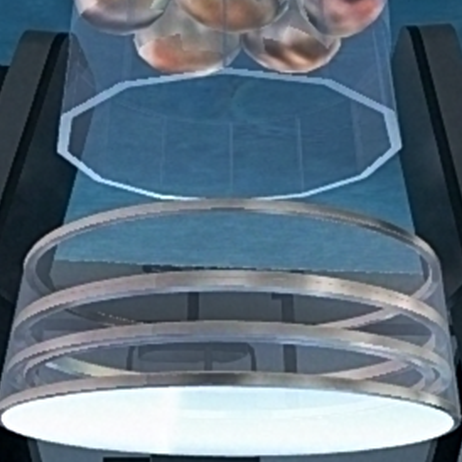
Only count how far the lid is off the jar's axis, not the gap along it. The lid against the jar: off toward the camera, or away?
away
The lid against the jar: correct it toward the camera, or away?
toward the camera
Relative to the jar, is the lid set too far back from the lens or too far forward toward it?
Too far back from the lens, 5 mm.
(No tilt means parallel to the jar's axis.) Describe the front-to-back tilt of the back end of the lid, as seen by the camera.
Leaning toward the camera
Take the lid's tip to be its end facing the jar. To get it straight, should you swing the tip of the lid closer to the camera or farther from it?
closer
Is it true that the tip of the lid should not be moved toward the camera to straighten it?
No
